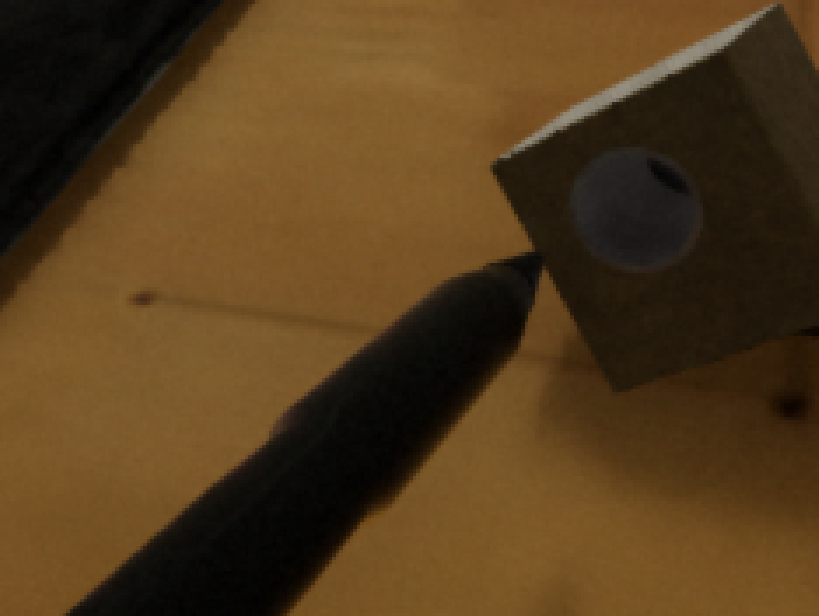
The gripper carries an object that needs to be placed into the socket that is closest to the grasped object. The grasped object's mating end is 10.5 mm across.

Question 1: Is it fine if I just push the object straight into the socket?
Not yet. Move the object 5.6 mm right. Then slide it straight in.
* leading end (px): (535, 260)
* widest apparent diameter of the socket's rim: 120 px
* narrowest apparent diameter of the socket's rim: 109 px
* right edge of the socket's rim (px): (694, 221)
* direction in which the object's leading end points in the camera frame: [0.52, -0.32, 0.79]
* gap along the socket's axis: 18.2 mm
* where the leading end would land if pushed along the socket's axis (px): (587, 211)
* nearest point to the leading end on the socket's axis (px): (586, 260)
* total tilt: 1°
